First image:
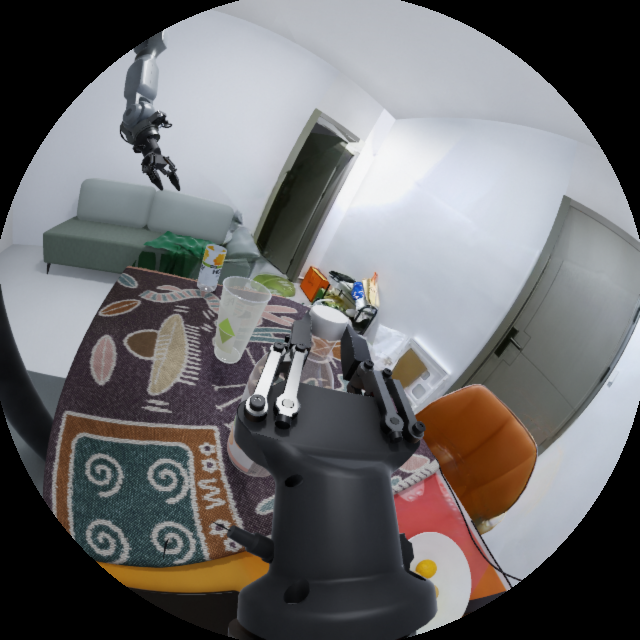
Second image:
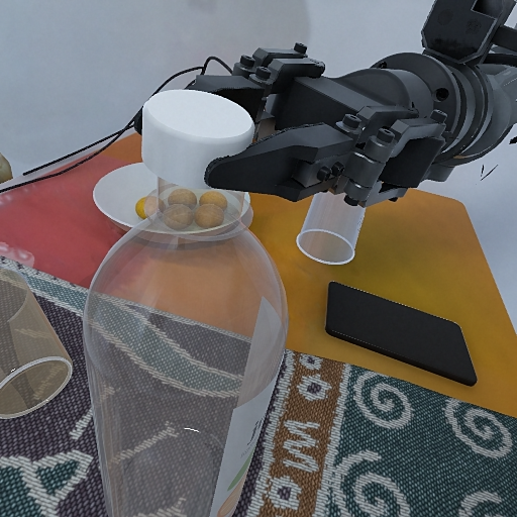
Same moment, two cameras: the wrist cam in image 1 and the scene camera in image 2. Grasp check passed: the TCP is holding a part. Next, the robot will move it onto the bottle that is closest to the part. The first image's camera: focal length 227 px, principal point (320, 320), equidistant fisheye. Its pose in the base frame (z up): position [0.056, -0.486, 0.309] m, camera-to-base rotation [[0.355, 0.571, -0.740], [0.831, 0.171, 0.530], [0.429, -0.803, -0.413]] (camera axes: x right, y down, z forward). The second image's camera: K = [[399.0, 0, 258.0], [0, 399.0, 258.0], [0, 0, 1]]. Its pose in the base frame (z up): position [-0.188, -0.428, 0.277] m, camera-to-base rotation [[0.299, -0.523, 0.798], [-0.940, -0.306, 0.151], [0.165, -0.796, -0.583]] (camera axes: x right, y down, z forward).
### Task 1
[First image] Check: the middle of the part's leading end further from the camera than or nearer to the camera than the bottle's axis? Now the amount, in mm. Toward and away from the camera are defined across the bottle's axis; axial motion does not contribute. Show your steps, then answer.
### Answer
The first image: leading end at (323, 329), bottle at (314, 346)
The second image: leading end at (195, 159), bottle at (200, 203)
Let g be the gap along the axis, d the offset away from the first image's camera, and s the offset to the right in the first image
s ≈ 0.1 mm
In the first image it looks 15.8 mm out along the axis: 0.86 g + 0.51 d = 15.8
In the second image it looks -2.8 mm across the axis (right is positive): -0.86 d - 0.5 s = -2.8
Solving: g = 16.5 mm, d = 3.2 mm
Answer: 3.2 mm further

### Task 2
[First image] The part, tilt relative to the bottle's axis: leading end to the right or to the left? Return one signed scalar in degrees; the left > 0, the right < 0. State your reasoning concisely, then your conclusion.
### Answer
Leading end at (323, 329)
10 mm back along its center line: (327, 319)
If it were straight, that would be at (329, 320)
The difference has a component of 1.5 px to the left
At about 1.23 px/mm, that's 1.5 / 1.23 = 1.2 mm
Its back end leans asin(1.2 / 10) = 7° that way, so its leading end points to the right
Answer: -7

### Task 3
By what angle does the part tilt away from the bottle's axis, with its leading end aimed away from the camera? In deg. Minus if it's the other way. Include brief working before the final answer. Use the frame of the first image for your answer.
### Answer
If it were straight, the part would be seen about 64° from end-on
It's seen about 65° from end-on
Its back end leans 65 - 64 = 1° further from the camera, so its leading end points nearer to the camera
Answer: -1
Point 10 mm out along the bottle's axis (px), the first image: (319, 337)
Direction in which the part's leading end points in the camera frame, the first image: [-0.32, 0.86, 0.38]
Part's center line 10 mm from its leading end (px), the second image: (199, 129)
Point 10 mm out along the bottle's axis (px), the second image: (202, 177)
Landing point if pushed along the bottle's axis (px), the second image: (191, 205)
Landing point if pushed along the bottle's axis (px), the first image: (315, 344)

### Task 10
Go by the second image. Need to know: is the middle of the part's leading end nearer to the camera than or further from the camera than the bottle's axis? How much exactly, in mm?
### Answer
1.5 mm nearer

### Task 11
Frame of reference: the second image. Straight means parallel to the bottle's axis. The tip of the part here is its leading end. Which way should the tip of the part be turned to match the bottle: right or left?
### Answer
Right

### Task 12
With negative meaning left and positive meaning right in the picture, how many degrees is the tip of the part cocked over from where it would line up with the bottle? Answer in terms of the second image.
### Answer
-2°
